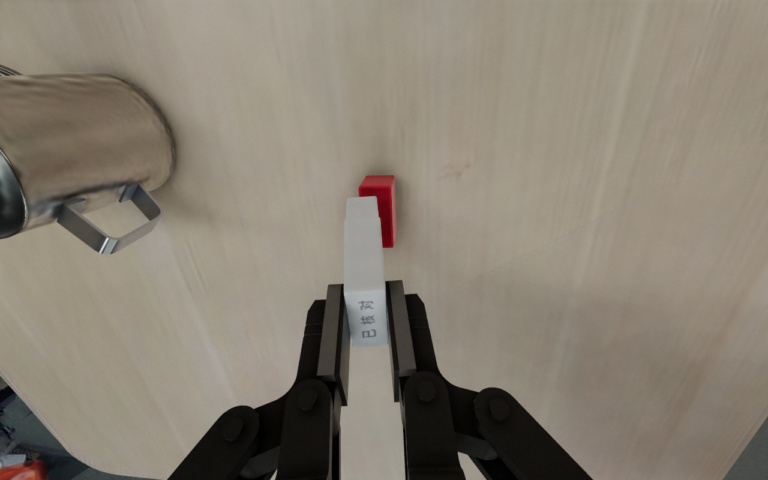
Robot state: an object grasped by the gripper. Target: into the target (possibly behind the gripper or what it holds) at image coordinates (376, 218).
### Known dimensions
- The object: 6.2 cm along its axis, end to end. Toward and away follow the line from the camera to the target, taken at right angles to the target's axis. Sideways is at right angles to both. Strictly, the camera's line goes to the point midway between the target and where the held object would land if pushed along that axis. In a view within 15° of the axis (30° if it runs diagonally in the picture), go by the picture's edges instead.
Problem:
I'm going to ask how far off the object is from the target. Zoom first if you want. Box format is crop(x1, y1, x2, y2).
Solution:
crop(240, 150, 450, 360)
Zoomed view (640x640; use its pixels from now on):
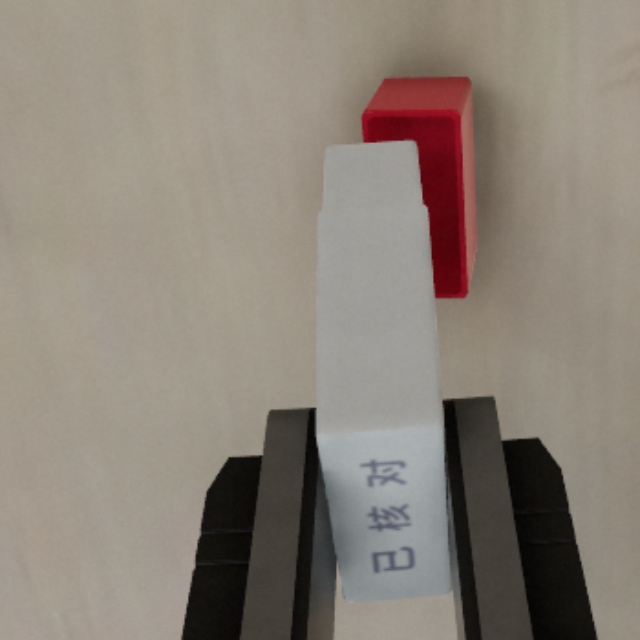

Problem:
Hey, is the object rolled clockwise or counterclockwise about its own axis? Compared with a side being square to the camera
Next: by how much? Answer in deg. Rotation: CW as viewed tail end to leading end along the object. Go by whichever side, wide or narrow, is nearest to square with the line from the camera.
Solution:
Counterclockwise, 3°

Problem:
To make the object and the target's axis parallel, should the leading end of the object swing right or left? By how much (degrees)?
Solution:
Right, 14°

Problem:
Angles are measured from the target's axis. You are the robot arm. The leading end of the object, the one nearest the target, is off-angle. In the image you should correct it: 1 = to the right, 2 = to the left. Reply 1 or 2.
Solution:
1

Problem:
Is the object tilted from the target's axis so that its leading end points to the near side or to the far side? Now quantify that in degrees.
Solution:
Near side, 7°

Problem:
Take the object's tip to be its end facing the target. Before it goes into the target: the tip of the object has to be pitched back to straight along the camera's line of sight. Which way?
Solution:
Away from the lens

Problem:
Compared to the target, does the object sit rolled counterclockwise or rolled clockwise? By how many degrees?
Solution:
Clockwise, 1°
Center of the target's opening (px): [416, 209]
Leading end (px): [378, 228]
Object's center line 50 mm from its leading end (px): [386, 448]
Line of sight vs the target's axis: 25°
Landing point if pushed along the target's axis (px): [387, 207]
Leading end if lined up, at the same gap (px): [408, 230]
